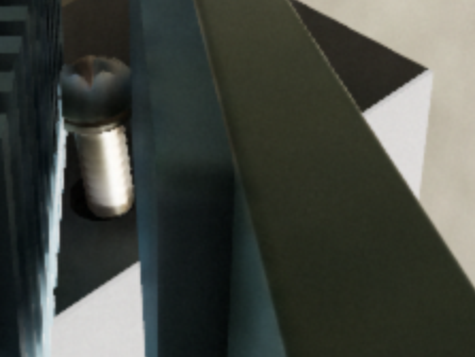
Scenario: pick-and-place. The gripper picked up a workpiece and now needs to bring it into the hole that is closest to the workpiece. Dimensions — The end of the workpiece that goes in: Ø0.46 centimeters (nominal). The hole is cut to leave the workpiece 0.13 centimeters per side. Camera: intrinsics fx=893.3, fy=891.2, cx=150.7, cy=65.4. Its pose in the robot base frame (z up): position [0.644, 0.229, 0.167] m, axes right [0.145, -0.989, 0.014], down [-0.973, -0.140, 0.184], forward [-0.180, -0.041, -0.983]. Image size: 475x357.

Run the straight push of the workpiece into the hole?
Not yet. Move the workpiece 2.0 mm away from the viewer. Then slide it straight in.

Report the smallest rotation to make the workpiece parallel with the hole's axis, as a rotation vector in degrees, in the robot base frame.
[0, -1, 0]

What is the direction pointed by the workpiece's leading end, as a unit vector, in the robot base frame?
[-0.87, -0.23, -0.43]

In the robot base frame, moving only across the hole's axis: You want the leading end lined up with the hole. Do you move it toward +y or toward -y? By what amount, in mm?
+y, 0.9 mm

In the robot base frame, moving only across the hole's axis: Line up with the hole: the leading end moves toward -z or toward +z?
-z
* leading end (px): (111, 202)
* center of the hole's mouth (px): (104, 194)
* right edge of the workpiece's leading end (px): (134, 198)
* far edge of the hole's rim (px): (100, 169)
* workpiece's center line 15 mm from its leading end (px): (91, 81)
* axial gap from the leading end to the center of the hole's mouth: 0.6 mm
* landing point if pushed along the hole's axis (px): (111, 207)
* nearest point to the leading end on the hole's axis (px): (103, 189)
